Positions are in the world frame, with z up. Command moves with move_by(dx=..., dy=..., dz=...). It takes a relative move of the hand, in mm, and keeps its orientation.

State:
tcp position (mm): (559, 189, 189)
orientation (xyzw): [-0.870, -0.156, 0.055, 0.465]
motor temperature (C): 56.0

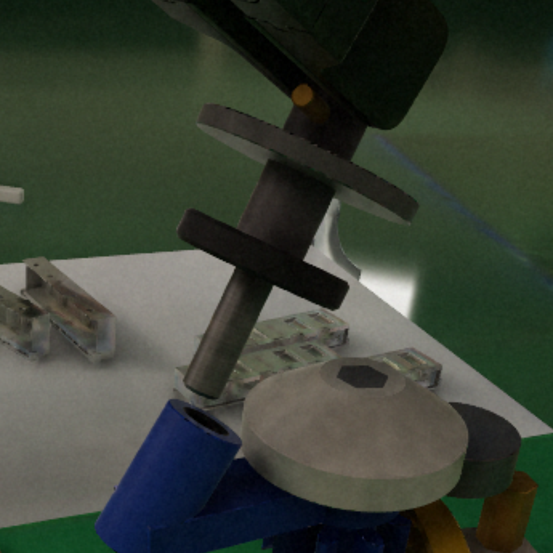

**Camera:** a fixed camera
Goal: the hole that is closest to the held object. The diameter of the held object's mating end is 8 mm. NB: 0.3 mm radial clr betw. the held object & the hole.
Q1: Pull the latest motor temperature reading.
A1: 56.0 C
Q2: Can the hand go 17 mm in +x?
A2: move_by(dx=17, dy=0, dz=0)
